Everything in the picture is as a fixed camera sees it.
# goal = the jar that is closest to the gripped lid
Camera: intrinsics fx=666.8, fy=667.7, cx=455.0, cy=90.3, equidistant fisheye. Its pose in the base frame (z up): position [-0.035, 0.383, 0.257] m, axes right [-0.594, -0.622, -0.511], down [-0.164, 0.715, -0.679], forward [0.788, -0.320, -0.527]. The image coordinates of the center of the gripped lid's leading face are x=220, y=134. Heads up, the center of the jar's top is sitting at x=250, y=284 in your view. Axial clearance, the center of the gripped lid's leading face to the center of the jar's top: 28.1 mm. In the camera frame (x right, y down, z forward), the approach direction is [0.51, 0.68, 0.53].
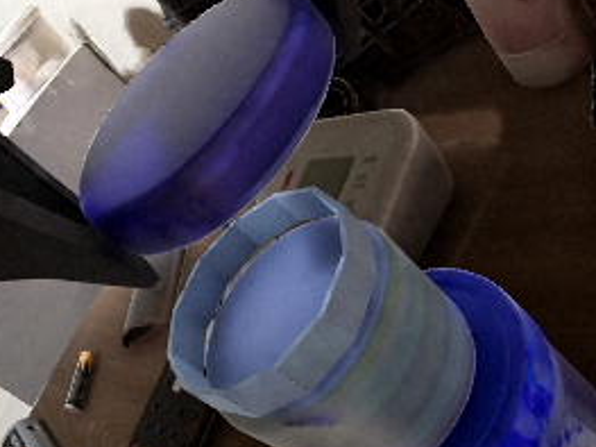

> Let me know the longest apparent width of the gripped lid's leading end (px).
292 px

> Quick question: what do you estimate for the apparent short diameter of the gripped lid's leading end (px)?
126 px

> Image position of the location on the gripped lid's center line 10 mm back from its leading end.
x=186, y=101

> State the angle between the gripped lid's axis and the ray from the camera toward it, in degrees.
65°

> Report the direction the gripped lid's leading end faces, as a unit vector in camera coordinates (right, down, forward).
[0.48, 0.66, 0.58]

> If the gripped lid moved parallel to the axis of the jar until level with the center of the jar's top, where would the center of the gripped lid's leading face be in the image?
x=308, y=219

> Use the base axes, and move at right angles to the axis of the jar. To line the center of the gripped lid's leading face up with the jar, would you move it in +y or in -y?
+y

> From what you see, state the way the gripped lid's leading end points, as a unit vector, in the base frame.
[0.06, -0.01, -1.00]

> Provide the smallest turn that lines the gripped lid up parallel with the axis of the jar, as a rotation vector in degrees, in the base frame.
[1, 4, 0]

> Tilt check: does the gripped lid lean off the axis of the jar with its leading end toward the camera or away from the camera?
Away

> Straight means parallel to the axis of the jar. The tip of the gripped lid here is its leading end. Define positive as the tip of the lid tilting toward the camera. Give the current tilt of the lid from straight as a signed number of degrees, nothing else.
-4

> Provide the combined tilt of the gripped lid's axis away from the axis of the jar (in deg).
4°
